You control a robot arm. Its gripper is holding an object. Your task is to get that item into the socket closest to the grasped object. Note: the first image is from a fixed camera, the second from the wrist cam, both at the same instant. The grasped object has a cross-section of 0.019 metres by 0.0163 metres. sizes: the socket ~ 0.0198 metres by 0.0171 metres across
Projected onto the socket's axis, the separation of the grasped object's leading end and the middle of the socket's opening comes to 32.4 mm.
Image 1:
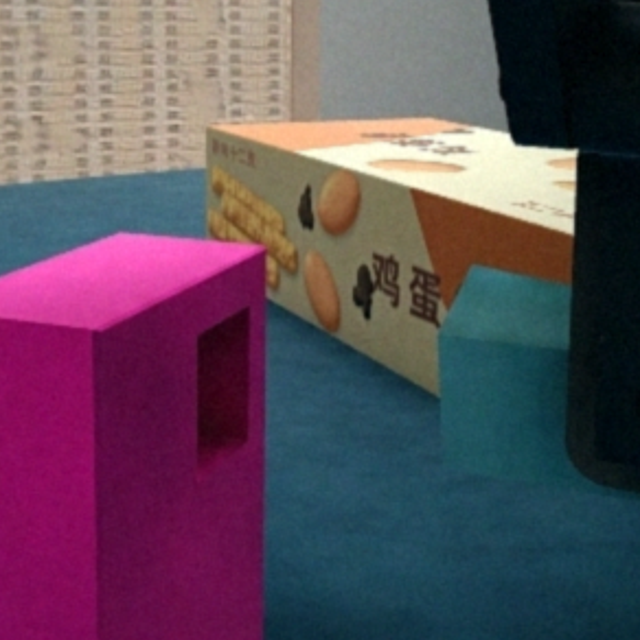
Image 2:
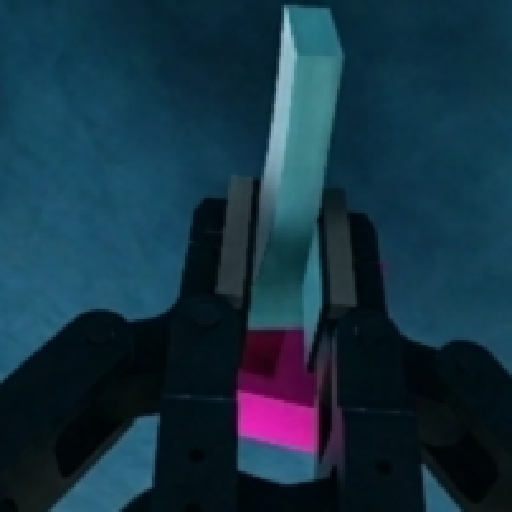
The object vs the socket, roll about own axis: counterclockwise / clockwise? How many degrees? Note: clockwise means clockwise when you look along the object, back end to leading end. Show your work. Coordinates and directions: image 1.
Across its leading end, its midline runs from (455, 297) to (460, 429)
Matched to the socket, that would run from (461, 288) to (453, 440)
So it's rolled about 18° counterclockwise
Final answer: Counterclockwise, 18°
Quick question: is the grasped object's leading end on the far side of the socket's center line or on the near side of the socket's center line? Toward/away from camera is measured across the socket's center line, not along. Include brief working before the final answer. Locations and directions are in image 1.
Image 1: leading end at (457, 365), socket at (224, 391)
Image 2: leading end at (266, 298), socket at (252, 344)
Let g be the gap along the axis, d the offset away from image 1's camera, and s the offset downward in image 1
s ≈ -7.1 mm
In image 1 it looks 27.4 mm out along the axis: 0.92 g + 0.38 d + 0.01 s = 27.4
In image 2 it looks 2.5 mm across the axis (right is positive): -0.89 d + 0.46 s = 2.5
Solving: g = 32.5 mm, d = -6.5 mm
Final answer: Near side
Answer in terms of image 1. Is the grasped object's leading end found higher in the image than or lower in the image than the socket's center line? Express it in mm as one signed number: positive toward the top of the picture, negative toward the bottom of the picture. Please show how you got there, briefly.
Leading end at (457, 365), socket at (224, 391)
Gap along the axis ≈ 32.4 mm
Pushed straight in, it lands at (212, 335)
Its miss has a component of 53.8 px toward the top of the picture
Scale that way ≈ 7.6 px/mm
Offset = 53.8 / 7.6 = 7.1 mm
Final answer: 7.1
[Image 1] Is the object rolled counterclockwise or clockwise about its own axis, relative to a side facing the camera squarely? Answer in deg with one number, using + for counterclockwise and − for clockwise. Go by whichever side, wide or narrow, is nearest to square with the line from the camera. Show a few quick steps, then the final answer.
Across its leading end, its midline runs from (455, 297) to (460, 429)
Square to the camera, that would run from (467, 287) to (448, 444)
So it's rolled about 35° counterclockwise
Final answer: 35
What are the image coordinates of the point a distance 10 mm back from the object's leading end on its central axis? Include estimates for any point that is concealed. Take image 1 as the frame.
(541, 376)
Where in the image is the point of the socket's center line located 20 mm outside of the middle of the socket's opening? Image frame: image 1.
(367, 411)
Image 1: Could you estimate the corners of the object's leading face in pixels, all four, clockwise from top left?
(472, 264), (475, 392), (442, 469), (437, 334)
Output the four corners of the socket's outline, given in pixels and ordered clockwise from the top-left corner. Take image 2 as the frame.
(232, 312), (287, 325), (273, 378), (214, 364)
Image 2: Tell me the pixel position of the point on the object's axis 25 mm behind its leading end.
(276, 227)
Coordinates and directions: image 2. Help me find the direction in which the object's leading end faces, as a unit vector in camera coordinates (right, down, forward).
[-0.14, 0.76, 0.63]
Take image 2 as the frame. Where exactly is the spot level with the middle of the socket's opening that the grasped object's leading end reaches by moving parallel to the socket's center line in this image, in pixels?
(258, 371)
